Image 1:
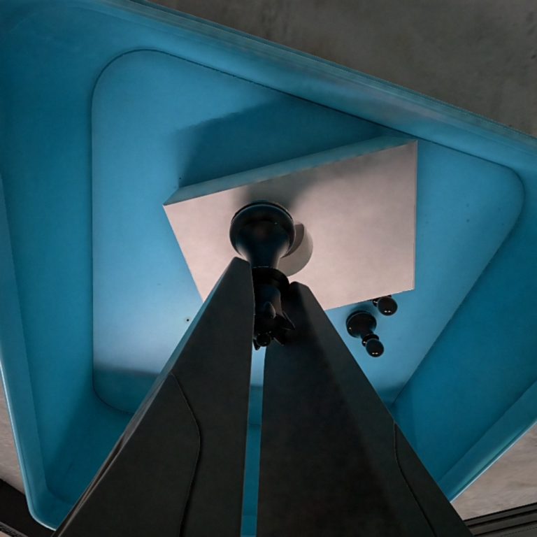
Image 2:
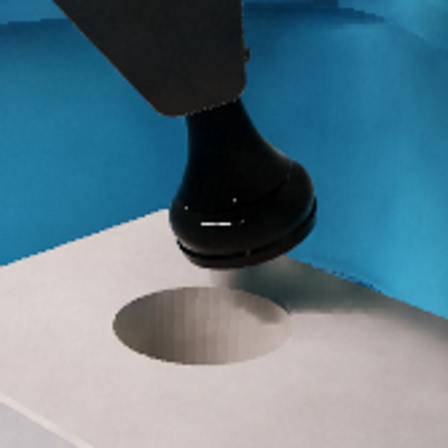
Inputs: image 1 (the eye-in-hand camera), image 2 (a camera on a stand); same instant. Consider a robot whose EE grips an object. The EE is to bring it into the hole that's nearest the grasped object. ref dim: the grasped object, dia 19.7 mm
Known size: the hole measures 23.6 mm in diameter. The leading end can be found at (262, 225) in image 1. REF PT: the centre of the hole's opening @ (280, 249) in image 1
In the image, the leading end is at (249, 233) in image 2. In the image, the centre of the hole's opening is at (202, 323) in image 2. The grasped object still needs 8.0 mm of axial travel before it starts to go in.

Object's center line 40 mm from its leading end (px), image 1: (263, 339)
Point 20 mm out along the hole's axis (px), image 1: (288, 276)
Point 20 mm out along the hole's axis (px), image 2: (204, 180)
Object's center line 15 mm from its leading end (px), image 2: (220, 135)
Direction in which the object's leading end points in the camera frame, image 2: [0.32, 0.79, 0.52]
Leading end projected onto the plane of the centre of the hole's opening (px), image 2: (247, 286)
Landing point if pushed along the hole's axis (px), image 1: (260, 218)
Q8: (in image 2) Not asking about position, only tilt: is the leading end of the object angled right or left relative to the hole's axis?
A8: Right
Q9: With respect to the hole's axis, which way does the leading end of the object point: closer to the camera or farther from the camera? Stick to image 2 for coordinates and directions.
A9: Farther
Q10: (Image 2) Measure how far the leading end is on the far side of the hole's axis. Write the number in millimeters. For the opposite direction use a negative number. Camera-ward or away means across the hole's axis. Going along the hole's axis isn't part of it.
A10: +12
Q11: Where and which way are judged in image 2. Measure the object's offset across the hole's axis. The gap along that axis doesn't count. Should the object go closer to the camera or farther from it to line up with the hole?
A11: Closer
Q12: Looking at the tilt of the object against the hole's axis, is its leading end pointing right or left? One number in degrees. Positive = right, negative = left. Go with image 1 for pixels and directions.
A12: +7
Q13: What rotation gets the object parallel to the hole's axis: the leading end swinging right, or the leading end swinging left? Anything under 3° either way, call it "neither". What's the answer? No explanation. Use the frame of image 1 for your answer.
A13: Left
